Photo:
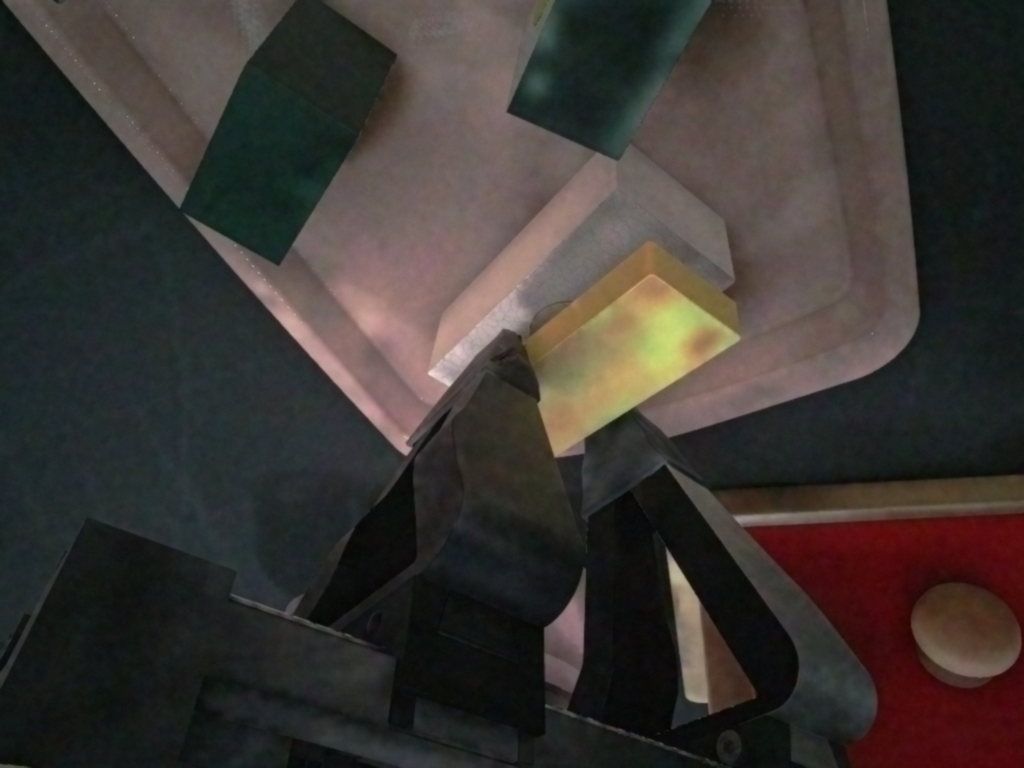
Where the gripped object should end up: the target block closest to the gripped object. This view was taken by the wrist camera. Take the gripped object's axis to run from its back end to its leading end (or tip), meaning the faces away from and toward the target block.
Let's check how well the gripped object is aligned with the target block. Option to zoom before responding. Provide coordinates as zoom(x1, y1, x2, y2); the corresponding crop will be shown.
zoom(340, 100, 780, 540)
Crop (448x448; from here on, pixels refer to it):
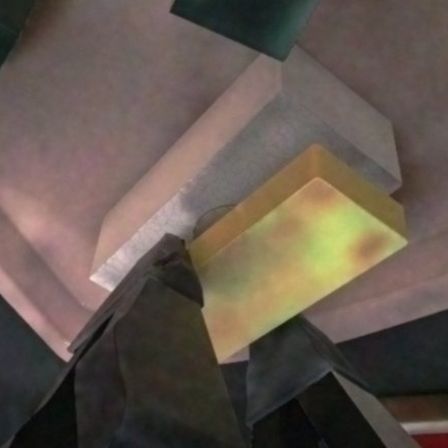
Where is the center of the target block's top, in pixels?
(233, 240)
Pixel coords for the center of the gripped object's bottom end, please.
(230, 272)
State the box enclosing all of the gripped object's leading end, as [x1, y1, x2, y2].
[90, 140, 405, 365]
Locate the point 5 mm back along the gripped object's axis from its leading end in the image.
(229, 289)
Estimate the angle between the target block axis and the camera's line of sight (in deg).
42.0°
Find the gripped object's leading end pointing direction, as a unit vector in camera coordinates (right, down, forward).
[0.09, -0.76, 0.64]
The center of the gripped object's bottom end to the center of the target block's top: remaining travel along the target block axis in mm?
10.9 mm
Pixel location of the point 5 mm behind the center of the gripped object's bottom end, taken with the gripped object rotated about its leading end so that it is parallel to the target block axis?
(229, 288)
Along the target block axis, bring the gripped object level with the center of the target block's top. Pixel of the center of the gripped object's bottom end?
(232, 238)
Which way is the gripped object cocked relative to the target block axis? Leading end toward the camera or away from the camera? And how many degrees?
Toward, 4.2°
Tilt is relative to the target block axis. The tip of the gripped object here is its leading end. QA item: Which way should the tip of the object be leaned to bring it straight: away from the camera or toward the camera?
The tip should be leaned 4.2° away from the camera.
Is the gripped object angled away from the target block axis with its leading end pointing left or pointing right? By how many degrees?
Left, 0.3°
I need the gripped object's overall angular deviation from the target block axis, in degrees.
4.2°
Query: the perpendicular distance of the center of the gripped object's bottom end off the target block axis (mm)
0.5 mm
